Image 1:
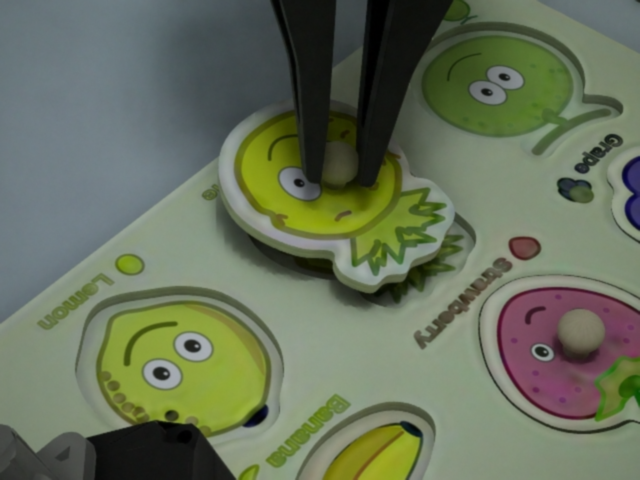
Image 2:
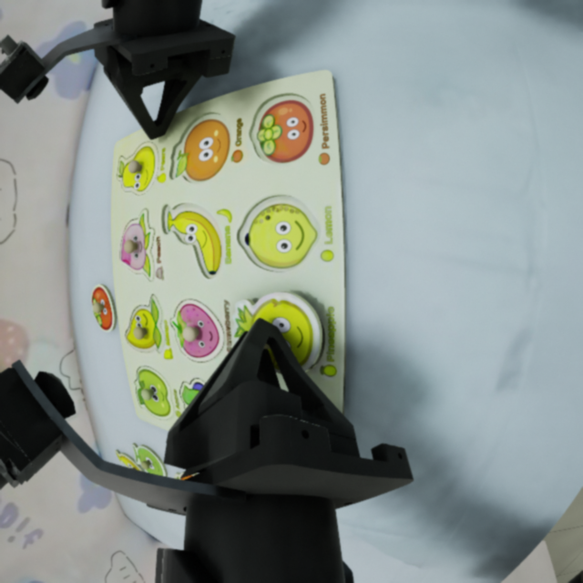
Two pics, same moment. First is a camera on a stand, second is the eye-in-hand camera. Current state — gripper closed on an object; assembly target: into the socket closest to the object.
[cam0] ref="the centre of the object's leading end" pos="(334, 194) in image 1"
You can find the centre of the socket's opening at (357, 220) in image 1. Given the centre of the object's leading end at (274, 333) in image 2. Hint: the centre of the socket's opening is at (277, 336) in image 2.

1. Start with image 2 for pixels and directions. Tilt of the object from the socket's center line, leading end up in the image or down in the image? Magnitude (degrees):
down, 2 deg

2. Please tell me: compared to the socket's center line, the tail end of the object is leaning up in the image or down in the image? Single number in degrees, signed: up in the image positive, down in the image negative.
2

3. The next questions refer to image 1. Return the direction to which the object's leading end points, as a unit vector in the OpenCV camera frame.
[-0.13, 0.58, 0.80]

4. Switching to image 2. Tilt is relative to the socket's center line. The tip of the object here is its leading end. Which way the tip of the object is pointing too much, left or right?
It points too much to the right.

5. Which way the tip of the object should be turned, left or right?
It should be turned to the left.

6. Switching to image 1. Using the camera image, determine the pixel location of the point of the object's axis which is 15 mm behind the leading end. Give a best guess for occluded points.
(342, 159)

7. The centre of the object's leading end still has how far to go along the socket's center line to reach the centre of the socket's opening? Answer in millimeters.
12.7 mm

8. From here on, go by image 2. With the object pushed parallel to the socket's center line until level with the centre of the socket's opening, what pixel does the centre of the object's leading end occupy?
(282, 328)

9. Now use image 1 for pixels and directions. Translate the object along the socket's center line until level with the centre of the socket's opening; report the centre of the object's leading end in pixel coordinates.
(331, 226)

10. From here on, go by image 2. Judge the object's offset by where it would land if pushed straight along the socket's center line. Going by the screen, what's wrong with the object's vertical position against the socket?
It's high

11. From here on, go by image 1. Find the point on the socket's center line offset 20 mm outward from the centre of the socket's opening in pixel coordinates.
(361, 169)

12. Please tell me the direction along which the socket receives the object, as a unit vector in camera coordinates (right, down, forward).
[-0.04, 0.67, 0.74]

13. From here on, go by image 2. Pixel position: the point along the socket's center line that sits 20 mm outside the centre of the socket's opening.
(264, 345)

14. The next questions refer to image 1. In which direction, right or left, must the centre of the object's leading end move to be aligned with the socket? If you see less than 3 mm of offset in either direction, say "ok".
right

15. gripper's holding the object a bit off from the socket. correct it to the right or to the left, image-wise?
to the right

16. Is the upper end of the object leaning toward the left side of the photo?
No

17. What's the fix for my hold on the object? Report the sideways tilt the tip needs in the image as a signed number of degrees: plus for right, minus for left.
6°
